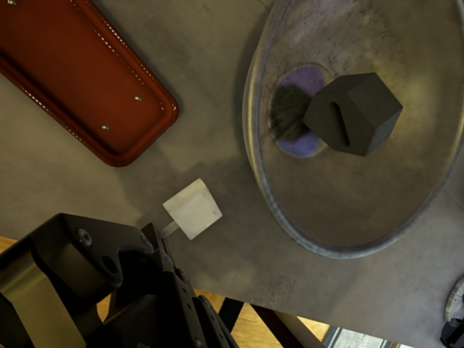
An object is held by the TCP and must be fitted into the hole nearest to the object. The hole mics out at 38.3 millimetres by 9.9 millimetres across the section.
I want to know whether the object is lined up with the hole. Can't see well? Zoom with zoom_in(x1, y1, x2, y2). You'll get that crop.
zoom_in(130, 30, 390, 290)
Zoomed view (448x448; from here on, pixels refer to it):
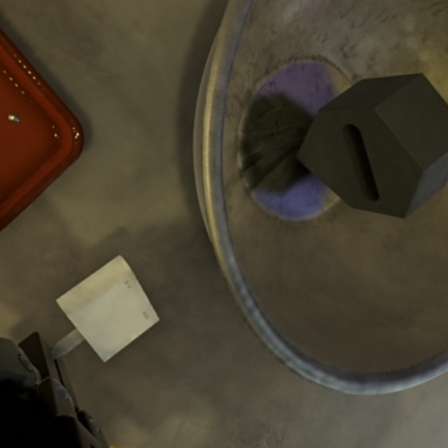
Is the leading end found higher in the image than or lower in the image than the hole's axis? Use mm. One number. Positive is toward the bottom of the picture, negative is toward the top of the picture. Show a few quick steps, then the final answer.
Leading end at (140, 289), hole at (361, 164)
Gap along the axis ≈ 108.2 mm
Pushed straight in, it lands at (343, 140)
Its miss has a component of 29.9 px toward the top of the picture
Scale that way ≈ 2.34 px/mm
Offset = 29.9 / 2.34 = 12.8 mm
Final answer: -12.8
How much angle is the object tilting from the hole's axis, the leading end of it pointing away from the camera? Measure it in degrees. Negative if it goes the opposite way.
-1
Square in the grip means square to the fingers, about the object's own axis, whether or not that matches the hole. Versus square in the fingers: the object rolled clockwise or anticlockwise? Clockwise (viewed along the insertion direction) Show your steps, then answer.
Across its leading end, its midline runs from (134, 283) to (146, 295)
Square in the fingers, that would run from (136, 285) to (144, 293)
So it's rolled about 19° clockwise
Final answer: clockwise
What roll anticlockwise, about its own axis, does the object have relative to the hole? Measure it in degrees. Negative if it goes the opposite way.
-19
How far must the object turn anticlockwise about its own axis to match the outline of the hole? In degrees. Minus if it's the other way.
+19
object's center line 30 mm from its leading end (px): (73, 339)
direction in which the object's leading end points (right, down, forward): [0.79, -0.58, 0.22]
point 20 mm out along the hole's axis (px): (328, 189)
